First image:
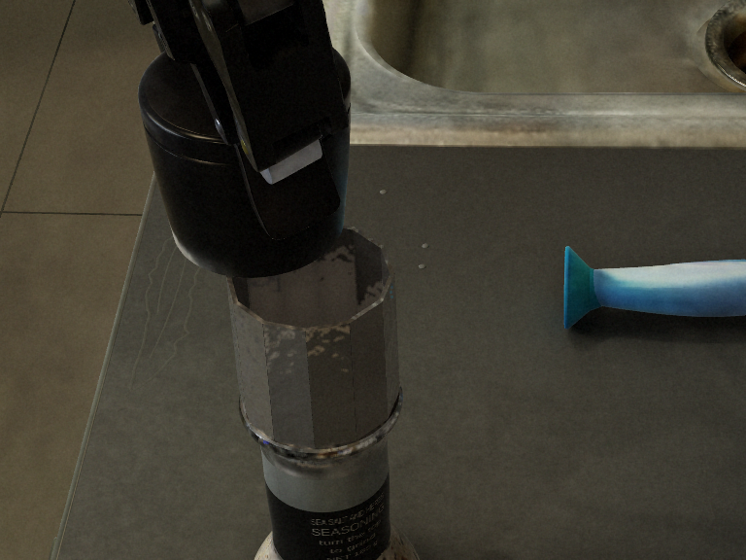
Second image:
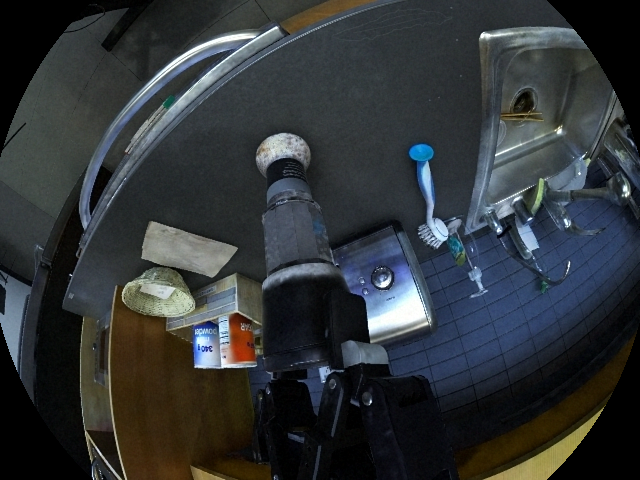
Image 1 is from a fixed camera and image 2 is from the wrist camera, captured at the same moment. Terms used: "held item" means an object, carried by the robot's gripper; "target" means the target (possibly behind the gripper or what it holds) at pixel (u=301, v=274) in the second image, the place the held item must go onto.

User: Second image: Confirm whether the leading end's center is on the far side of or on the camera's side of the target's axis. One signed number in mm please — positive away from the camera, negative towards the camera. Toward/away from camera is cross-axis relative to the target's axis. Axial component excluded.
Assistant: -16.8
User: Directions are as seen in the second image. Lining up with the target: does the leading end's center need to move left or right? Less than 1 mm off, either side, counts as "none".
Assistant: none
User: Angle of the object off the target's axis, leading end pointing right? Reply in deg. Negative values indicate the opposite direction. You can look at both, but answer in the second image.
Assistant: -0.5
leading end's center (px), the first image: (258, 225)
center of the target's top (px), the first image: (309, 273)
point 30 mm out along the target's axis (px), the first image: (303, 193)
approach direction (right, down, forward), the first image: [0.04, 0.76, 0.65]
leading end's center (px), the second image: (302, 281)
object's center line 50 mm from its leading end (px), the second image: (318, 362)
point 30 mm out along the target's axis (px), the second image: (309, 315)
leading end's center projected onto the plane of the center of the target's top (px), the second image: (299, 264)
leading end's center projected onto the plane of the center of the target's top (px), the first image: (261, 256)
